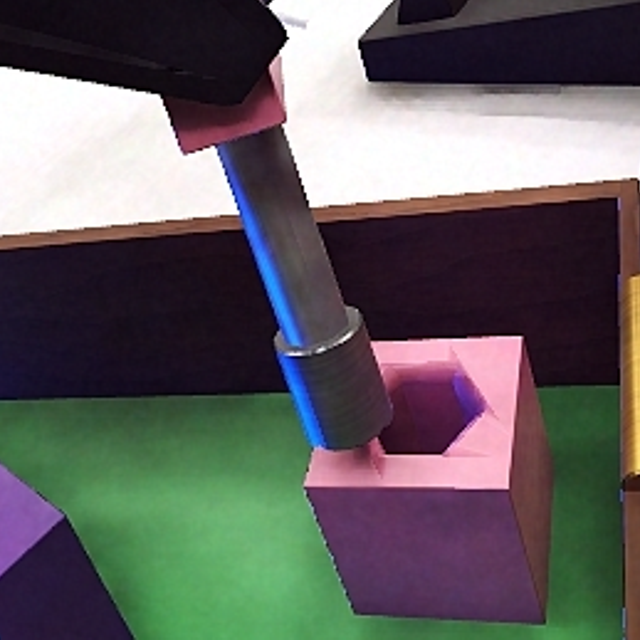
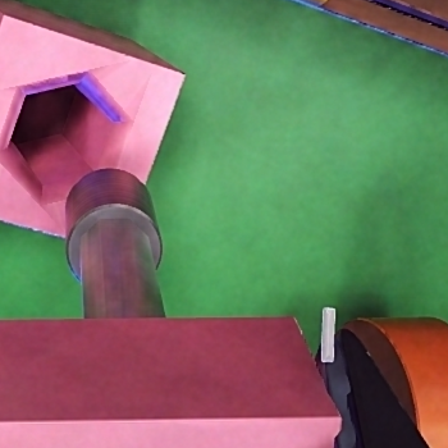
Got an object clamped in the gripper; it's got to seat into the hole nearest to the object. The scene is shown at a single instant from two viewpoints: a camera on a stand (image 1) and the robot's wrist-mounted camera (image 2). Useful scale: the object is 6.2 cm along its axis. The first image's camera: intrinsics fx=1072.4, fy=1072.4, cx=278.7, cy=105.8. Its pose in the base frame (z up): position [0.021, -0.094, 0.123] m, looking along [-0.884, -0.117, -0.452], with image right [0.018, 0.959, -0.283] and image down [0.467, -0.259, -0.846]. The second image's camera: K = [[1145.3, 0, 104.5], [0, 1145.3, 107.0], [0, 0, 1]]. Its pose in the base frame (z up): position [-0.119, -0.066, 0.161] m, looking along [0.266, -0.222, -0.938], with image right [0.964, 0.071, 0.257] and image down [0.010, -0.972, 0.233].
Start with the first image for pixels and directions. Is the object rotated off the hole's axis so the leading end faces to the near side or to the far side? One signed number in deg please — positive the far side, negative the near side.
-12.5
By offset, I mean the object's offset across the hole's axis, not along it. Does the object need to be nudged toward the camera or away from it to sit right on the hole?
Away from it
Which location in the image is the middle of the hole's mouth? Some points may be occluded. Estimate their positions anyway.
(416, 407)
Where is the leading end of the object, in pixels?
(350, 424)
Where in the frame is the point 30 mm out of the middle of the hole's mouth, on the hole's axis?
(359, 225)
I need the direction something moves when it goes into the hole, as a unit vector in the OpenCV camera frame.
[0.28, 0.85, 0.45]
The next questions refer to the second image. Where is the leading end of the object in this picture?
(109, 209)
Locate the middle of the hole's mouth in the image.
(64, 138)
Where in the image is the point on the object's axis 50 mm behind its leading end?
(135, 406)
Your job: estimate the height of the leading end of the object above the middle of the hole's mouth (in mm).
4.9 mm
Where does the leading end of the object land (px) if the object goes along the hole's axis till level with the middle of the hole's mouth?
(99, 197)
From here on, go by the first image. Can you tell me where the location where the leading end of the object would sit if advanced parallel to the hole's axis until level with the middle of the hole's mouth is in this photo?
(360, 451)
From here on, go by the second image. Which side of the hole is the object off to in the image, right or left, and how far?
Right, 4.7 mm
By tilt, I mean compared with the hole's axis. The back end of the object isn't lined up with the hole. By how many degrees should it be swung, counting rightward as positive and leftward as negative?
+12.5°
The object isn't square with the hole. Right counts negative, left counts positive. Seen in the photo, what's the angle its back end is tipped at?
12.5°
